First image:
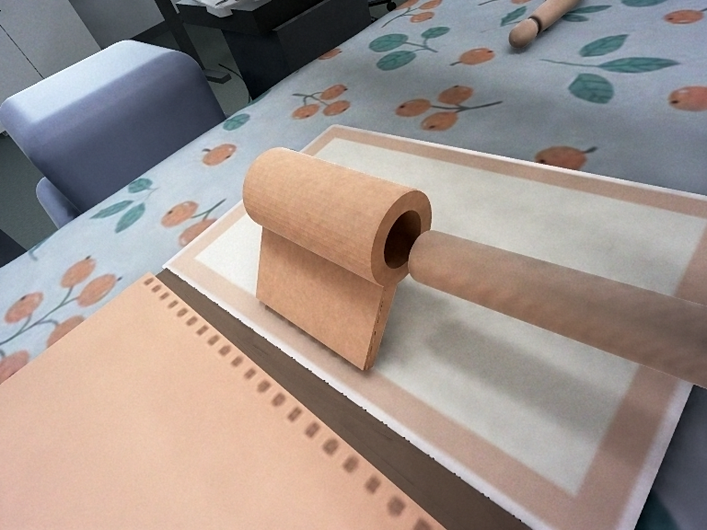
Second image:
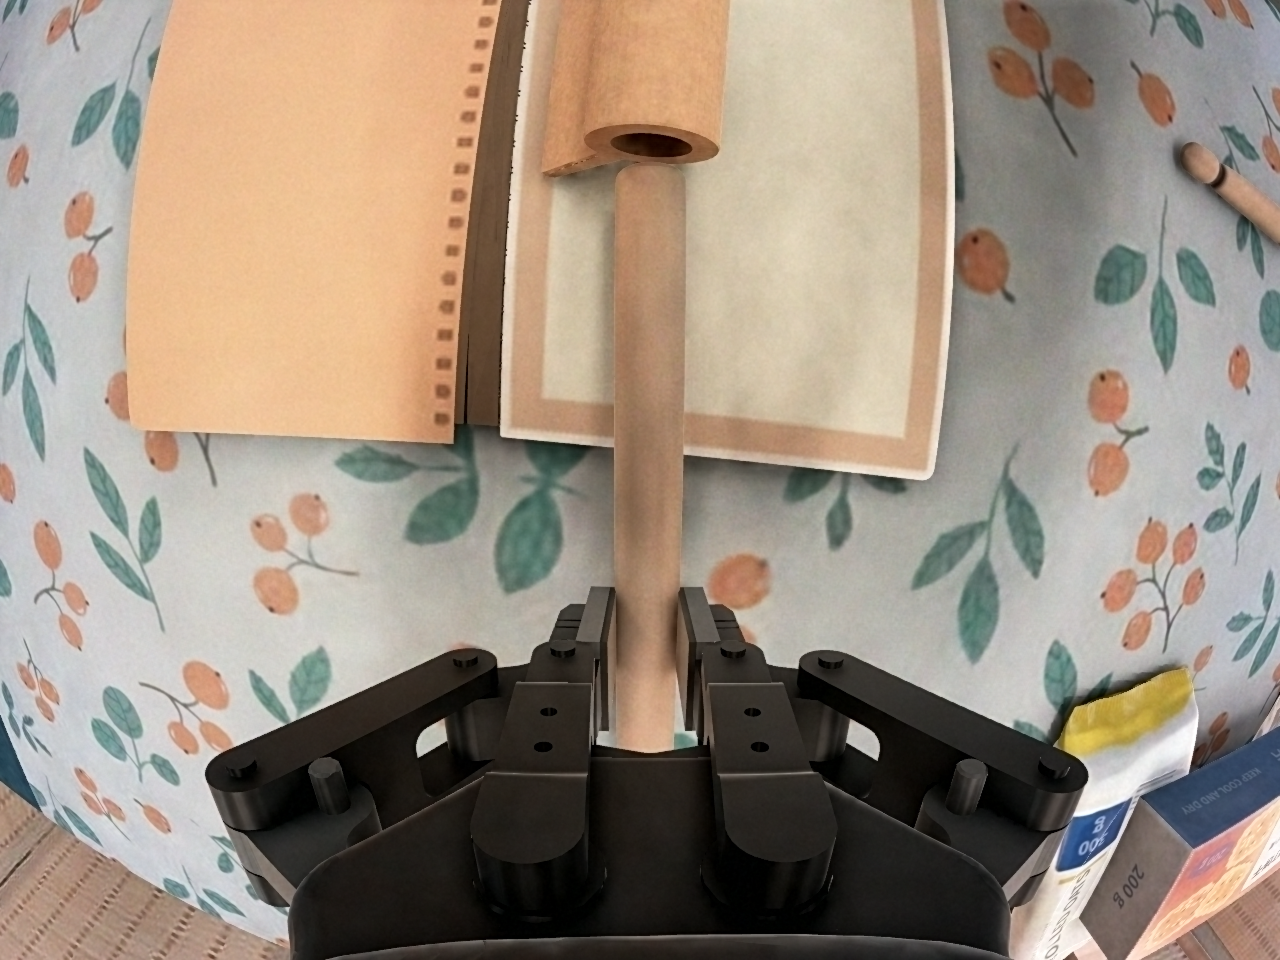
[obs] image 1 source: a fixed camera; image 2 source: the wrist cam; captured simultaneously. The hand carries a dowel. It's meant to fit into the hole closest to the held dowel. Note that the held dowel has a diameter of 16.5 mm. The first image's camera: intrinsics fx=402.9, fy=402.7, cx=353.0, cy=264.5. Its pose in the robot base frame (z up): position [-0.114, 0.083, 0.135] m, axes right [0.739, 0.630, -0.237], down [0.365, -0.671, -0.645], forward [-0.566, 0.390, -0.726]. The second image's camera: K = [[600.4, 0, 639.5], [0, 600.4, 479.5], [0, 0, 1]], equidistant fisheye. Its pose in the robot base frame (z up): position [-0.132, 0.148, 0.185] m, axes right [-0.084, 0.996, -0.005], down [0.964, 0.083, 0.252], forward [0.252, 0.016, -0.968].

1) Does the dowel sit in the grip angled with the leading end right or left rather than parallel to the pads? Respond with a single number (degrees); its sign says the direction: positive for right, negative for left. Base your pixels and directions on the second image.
0
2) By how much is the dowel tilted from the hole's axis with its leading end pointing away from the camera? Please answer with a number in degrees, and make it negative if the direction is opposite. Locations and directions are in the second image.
1
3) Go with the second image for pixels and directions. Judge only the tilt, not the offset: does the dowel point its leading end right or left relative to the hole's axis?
Left
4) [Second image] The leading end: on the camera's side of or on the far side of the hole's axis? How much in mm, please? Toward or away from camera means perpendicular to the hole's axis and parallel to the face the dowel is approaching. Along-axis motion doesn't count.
4.3 mm to the far side
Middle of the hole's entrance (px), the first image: (403, 240)
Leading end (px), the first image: (415, 252)
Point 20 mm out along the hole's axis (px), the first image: (461, 263)
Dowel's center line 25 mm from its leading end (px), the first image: (494, 278)
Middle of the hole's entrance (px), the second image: (651, 145)
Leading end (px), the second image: (651, 164)
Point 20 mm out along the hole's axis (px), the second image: (643, 227)
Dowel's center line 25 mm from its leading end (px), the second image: (650, 266)
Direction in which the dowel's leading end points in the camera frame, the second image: [0.01, -0.97, -0.23]
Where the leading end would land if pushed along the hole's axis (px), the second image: (652, 151)
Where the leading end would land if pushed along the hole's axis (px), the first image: (405, 248)
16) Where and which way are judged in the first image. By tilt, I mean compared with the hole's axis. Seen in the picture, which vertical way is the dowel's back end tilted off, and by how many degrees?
Up, 4°
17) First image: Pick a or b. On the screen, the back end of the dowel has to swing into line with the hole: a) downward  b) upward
a
